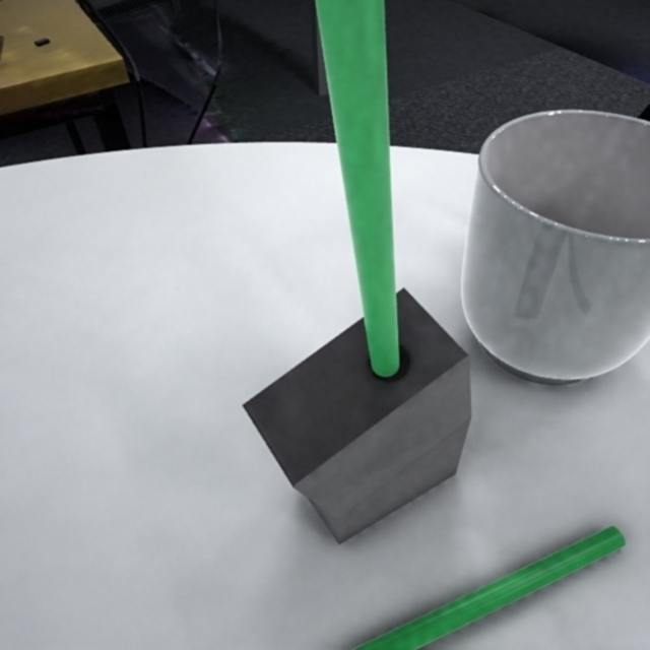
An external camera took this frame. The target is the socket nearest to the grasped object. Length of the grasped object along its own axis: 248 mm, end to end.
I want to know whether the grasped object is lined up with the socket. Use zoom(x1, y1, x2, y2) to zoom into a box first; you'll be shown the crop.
zoom(340, 330, 450, 440)
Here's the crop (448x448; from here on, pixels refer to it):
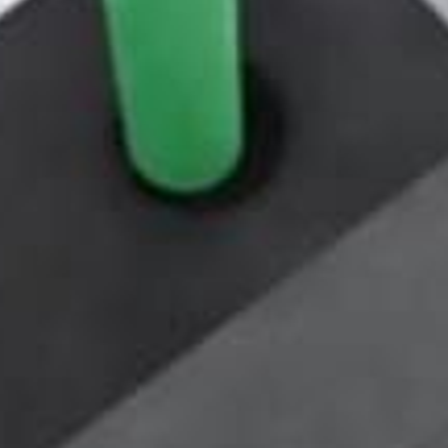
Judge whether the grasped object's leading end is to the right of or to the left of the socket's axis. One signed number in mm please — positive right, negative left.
-1
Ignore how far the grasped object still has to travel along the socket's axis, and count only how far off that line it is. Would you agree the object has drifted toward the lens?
Yes
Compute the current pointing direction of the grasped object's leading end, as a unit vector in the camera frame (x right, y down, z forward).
[0.13, 0.45, 0.88]
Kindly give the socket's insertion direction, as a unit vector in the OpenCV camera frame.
[0.24, 0.45, 0.86]
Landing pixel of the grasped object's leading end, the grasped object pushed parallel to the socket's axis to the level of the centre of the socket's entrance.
(190, 154)
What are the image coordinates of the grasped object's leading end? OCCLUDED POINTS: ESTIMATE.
(184, 137)
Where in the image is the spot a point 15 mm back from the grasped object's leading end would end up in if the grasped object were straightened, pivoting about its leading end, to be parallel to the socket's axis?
(148, 43)
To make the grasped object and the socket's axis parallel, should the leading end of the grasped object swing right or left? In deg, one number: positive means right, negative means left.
6
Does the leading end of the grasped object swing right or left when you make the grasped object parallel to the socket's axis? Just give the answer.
right
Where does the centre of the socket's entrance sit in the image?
(200, 131)
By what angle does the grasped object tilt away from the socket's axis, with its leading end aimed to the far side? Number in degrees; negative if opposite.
2
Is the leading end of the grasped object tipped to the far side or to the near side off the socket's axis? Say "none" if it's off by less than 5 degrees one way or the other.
none
